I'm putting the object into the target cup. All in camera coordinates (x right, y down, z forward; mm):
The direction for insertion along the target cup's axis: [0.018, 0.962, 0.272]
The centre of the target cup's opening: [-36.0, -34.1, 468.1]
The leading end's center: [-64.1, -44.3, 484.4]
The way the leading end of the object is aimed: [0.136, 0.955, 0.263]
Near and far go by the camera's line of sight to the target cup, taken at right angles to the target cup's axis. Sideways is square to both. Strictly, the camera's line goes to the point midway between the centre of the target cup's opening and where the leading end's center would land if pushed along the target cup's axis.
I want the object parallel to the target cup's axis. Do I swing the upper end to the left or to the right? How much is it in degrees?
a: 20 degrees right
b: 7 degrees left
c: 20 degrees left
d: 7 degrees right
d
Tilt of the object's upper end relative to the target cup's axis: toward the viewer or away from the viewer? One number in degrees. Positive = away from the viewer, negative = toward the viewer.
1
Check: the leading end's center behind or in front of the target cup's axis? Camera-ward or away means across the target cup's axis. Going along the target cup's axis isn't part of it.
Behind
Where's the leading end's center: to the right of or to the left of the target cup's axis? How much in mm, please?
Left, 25.8 mm
